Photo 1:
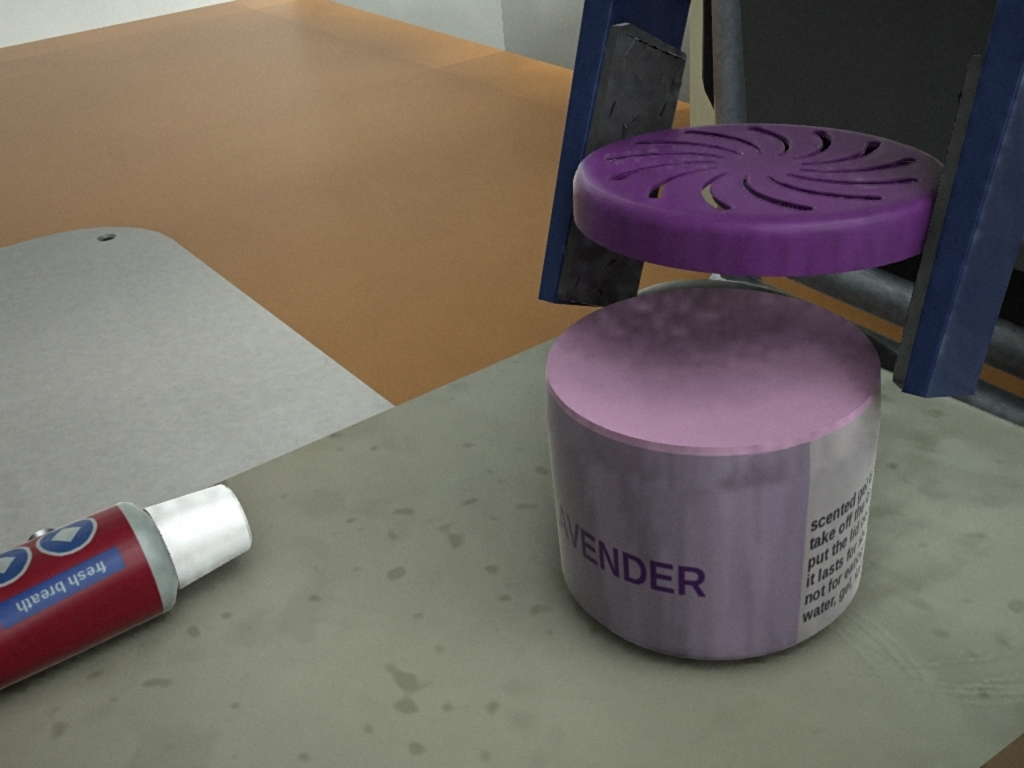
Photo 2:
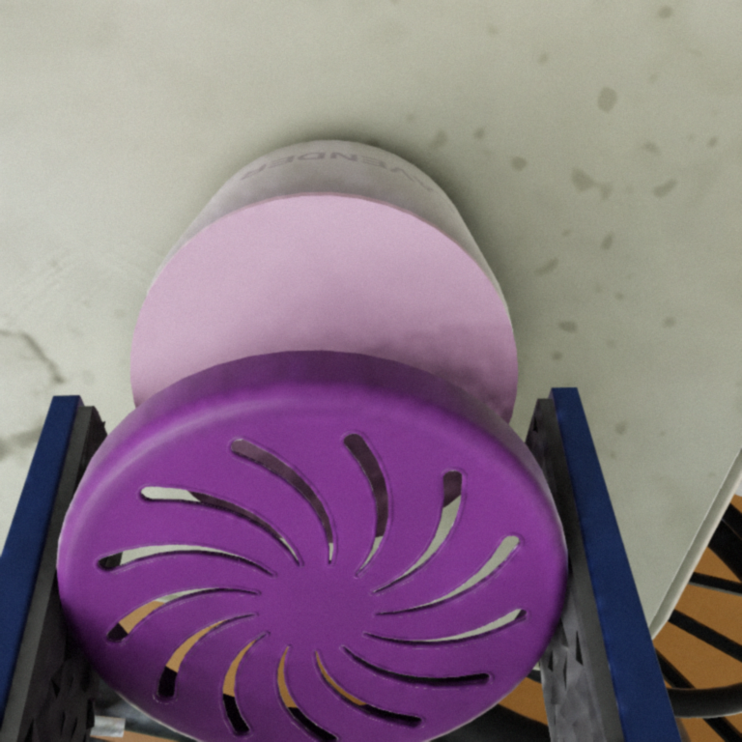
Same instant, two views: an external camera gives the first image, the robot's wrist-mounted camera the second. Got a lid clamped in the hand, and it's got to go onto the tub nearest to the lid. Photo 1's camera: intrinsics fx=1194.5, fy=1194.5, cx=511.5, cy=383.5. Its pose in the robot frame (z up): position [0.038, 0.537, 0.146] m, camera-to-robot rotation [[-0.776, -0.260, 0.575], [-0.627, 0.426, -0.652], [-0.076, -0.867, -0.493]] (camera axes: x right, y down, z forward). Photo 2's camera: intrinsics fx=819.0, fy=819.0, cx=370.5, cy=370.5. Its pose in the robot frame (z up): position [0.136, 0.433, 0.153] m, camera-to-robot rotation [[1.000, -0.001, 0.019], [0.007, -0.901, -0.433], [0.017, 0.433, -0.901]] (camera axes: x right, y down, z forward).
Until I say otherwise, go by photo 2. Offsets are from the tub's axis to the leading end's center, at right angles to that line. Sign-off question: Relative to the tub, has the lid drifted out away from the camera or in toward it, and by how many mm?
Out away from the camera, 14 mm
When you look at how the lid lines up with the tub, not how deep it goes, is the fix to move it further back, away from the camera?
No
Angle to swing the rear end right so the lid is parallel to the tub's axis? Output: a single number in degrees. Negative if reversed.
-1.1
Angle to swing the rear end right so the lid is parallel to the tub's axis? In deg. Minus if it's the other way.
-1.1
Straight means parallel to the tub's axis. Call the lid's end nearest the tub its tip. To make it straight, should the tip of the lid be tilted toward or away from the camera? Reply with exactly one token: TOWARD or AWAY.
AWAY
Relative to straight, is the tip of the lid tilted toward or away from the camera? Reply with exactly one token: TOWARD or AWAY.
TOWARD
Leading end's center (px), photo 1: (756, 212)
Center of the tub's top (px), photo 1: (709, 358)
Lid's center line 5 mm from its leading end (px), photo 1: (757, 183)
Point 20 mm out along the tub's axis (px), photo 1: (710, 251)
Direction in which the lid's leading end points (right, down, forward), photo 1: [0.04, 0.90, 0.43]
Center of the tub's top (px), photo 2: (325, 387)
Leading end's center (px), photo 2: (317, 560)
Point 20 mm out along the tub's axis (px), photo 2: (319, 459)
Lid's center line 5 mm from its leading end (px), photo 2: (316, 588)
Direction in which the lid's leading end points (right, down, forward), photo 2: [-0.03, -0.50, 0.86]
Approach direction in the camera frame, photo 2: [-0.02, -0.43, 0.90]
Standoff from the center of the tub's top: 22 mm
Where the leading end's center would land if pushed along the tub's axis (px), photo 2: (323, 469)
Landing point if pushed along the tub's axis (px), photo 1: (753, 326)
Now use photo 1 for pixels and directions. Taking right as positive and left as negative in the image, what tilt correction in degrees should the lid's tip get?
1.6°
